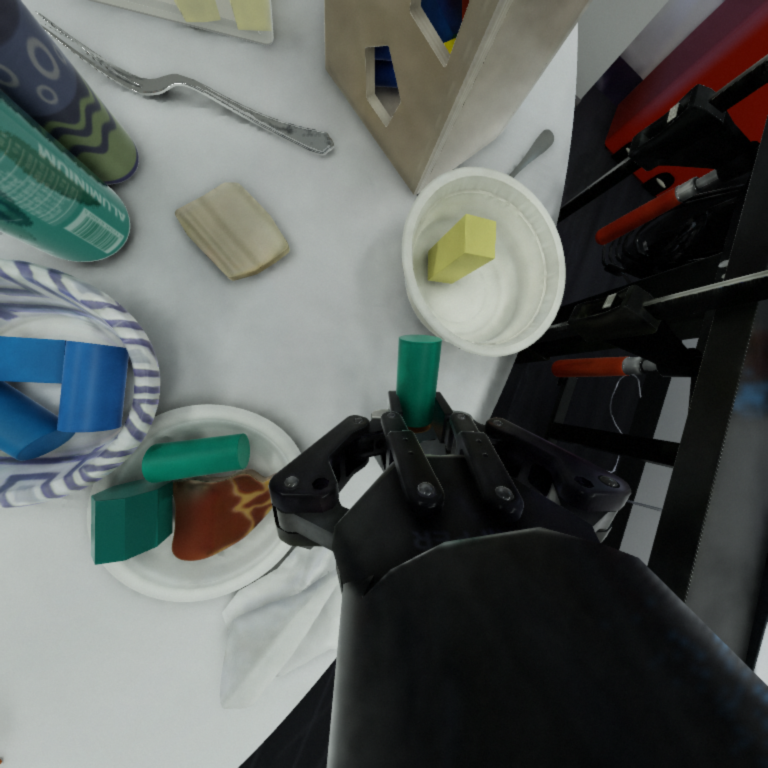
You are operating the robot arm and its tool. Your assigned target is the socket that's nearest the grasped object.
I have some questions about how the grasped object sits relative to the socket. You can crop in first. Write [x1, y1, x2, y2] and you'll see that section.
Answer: [340, 310, 500, 470]
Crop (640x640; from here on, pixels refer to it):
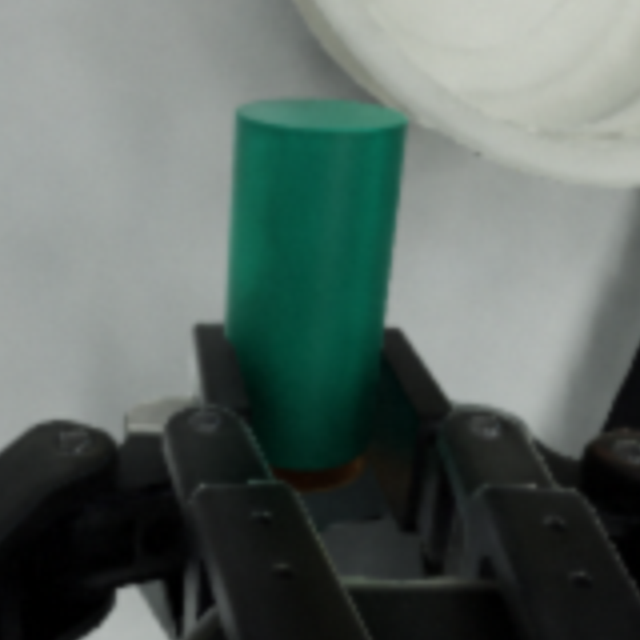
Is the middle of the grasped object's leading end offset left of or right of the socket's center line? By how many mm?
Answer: right, 2 mm
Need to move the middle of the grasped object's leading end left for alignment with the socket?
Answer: yes
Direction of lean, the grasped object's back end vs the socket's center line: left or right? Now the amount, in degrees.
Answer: right, 1°
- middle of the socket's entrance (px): [282, 453]
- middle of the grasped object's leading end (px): [294, 430]
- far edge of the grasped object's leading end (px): [296, 395]
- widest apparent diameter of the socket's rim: 155 px
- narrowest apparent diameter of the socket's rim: 67 px
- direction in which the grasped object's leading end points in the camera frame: [-0.02, 0.93, 0.37]
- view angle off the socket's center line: 65°
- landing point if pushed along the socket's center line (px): [293, 455]
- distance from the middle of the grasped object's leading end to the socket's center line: 2 mm
